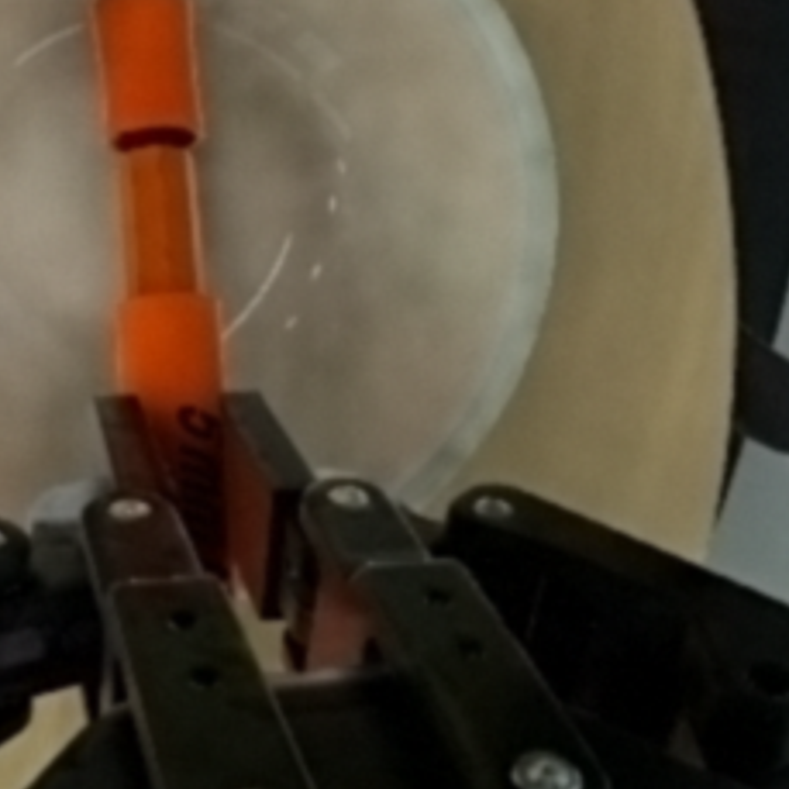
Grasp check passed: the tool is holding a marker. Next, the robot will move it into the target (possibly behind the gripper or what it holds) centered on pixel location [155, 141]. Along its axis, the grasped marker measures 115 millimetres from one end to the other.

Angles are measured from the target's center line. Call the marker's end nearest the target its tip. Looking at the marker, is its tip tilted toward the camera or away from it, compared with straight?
away
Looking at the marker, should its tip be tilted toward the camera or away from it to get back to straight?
toward
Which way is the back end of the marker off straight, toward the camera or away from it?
Toward the camera, by 4.6°.
